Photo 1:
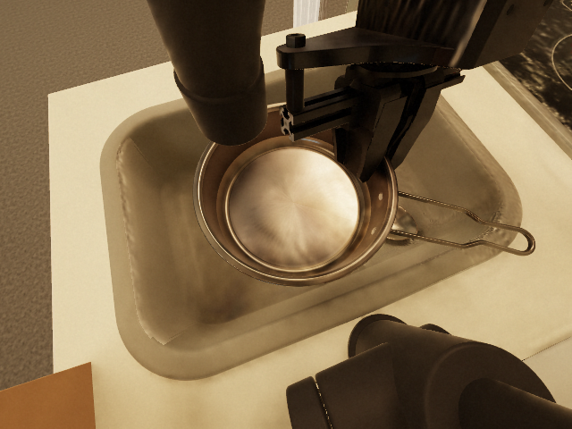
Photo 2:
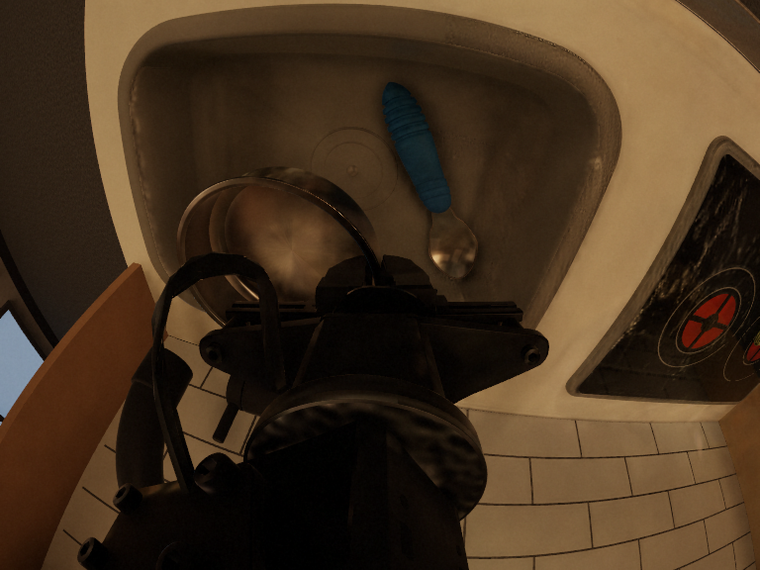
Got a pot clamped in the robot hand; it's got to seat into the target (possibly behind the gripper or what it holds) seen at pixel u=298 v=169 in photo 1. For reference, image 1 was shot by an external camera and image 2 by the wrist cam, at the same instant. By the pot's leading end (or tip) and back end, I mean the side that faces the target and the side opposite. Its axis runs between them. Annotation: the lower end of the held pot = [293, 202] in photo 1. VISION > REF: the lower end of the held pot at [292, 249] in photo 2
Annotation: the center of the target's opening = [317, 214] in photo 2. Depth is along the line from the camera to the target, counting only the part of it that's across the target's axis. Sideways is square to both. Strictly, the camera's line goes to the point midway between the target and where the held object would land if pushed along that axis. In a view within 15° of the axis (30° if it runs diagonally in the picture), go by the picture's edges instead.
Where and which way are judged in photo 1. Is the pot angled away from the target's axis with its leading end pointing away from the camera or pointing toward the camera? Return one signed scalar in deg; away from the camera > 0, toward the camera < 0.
+0.1
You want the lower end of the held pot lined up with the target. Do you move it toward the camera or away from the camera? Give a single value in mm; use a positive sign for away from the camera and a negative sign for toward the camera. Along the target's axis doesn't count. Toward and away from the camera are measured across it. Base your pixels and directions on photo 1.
+23.8
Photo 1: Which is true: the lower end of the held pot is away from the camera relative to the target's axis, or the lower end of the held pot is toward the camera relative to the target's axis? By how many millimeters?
toward, 23.8 mm
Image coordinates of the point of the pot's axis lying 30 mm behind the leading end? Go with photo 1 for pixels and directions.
[295, 178]
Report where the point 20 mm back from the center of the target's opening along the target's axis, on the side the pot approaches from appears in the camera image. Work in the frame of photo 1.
[300, 150]
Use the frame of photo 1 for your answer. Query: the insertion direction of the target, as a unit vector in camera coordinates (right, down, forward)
[0.02, 0.34, 0.94]
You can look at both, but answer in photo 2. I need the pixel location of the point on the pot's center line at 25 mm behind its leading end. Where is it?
[273, 280]
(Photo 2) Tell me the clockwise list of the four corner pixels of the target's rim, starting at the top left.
[122, 51], [619, 97], [496, 369], [169, 297]
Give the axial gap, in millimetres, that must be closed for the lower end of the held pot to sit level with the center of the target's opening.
1.3 mm
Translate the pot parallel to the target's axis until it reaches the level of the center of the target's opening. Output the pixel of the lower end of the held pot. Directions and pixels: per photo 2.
[293, 247]
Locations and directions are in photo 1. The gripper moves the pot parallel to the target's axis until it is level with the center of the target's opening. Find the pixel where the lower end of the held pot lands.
[293, 203]
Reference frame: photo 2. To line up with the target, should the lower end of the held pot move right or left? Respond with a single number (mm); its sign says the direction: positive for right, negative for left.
+0.2
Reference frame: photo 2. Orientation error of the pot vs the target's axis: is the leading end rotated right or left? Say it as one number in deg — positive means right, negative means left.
-1.3
